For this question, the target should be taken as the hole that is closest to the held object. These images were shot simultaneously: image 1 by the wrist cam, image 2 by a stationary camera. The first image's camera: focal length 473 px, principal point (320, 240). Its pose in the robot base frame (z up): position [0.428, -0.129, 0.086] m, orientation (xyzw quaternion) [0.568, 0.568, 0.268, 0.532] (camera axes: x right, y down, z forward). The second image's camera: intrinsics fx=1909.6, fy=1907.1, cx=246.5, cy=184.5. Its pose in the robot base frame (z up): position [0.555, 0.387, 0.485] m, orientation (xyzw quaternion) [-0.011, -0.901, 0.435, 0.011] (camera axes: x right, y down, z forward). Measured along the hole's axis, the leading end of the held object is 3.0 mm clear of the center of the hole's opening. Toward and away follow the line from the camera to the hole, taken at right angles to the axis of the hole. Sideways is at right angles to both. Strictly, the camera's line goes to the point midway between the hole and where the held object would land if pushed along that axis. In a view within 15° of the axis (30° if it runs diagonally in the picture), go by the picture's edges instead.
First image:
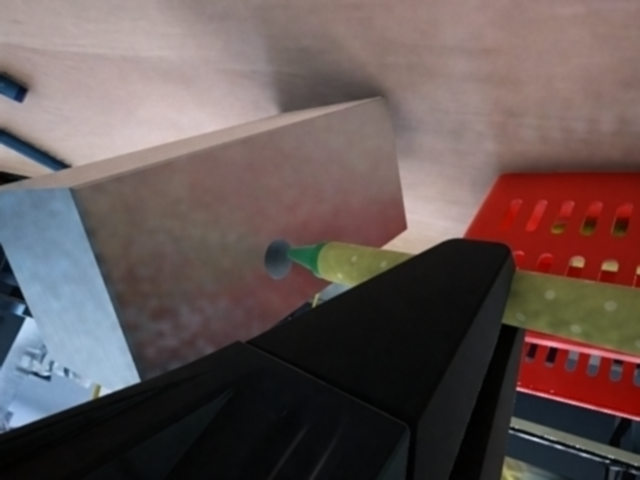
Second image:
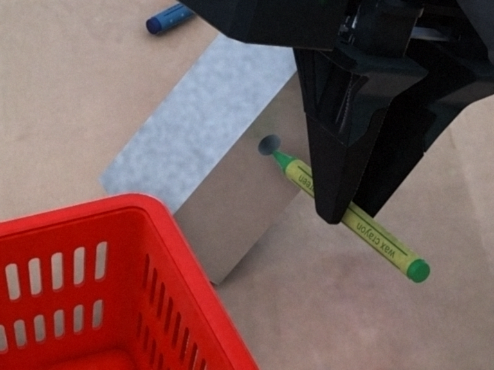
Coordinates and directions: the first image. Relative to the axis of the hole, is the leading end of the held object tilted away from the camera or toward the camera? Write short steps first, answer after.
If it were straight, the held object would be seen about 47° from end-on
It's seen about 39° from end-on
Its tail end leans 47 - 39 = 8° toward the camera, so its leading end points away from the camera
Final answer: away
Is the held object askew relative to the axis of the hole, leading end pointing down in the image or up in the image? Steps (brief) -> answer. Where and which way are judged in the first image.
Leading end at (289, 252)
50 mm back along its center line: (499, 294)
If it were straight, that would be at (519, 273)
The difference has a component of 21.7 px down in the image
At about 6.55 px/mm, that's 21.7 / 6.55 = 3.3 mm
Its tail end leans asin(3.3 / 50) = 4° that way, so its leading end points up in the image
Final answer: up
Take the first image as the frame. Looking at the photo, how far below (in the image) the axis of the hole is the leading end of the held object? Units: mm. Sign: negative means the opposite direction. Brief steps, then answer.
Leading end at (289, 252), hole at (279, 258)
Gap along the axis ≈ 3.0 mm
Pushed straight in, it lands at (279, 251)
Its miss has a component of 7.2 px up in the image
Scale that way ≈ 4.36 px/mm
Offset = 7.2 / 4.36 = 1.7 mm
Final answer: -1.7
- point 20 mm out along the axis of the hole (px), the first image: (349, 266)
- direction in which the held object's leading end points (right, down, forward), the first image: [-0.67, -0.10, 0.74]
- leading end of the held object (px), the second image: (274, 152)
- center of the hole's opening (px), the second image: (269, 145)
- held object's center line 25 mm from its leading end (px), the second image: (311, 183)
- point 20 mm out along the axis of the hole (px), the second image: (293, 175)
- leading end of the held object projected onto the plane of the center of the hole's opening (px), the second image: (270, 148)
